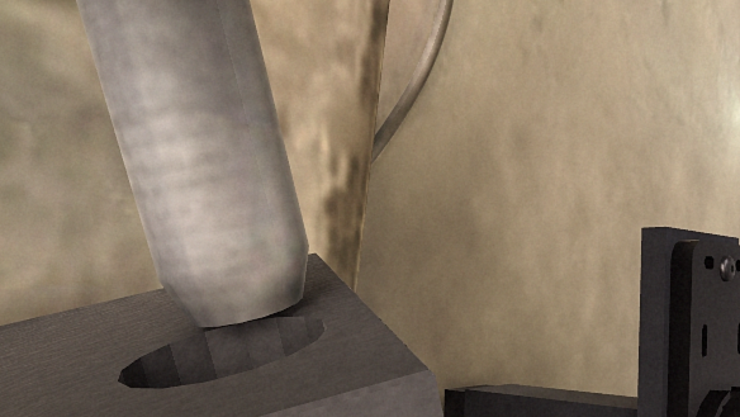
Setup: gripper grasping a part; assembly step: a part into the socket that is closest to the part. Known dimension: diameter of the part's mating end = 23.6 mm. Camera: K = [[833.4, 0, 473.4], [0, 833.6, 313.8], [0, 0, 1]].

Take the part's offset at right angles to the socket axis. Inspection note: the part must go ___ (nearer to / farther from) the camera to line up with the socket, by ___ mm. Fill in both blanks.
Nearer to, 18 mm

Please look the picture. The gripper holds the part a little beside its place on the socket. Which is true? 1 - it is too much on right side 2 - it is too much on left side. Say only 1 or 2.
1
